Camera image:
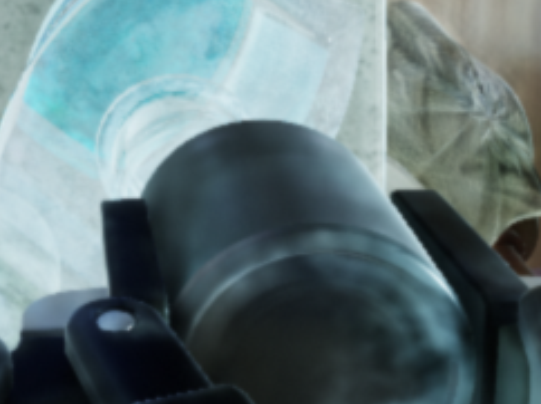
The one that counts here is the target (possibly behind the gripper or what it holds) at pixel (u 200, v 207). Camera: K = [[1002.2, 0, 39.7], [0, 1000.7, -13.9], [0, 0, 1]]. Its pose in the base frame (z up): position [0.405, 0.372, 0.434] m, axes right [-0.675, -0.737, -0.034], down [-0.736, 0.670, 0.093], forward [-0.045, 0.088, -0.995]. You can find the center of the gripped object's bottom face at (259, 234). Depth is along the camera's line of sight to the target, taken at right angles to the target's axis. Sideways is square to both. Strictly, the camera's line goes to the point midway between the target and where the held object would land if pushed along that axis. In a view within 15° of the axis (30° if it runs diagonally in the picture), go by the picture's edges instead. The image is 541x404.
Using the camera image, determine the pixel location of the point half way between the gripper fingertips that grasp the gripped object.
(262, 243)
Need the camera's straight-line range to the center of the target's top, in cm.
22.1 cm
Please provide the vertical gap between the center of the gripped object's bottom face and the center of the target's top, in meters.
0.0426 m
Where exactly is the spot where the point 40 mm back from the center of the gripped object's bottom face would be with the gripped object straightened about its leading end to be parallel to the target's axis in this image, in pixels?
(315, 339)
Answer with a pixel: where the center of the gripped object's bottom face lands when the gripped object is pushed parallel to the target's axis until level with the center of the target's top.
(222, 166)
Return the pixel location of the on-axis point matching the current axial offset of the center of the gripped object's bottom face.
(232, 284)
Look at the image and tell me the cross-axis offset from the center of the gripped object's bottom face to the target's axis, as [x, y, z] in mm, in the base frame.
[-3.6, 9.2, 0.0]
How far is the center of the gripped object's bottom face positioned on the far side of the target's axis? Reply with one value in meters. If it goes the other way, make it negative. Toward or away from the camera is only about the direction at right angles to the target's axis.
-0.0061
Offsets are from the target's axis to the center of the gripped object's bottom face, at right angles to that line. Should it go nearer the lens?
No
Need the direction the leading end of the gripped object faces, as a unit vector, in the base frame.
[0.08, -0.06, -1.00]
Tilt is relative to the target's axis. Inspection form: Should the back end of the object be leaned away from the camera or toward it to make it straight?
The back end should be leaned 5.2° toward the camera.
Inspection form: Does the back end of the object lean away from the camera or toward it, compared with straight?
The back end leans 5.2° away from the camera.
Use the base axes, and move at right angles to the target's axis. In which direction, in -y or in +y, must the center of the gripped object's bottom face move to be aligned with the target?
+y
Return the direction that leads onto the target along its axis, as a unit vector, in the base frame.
[0.00, 0.00, -1.00]
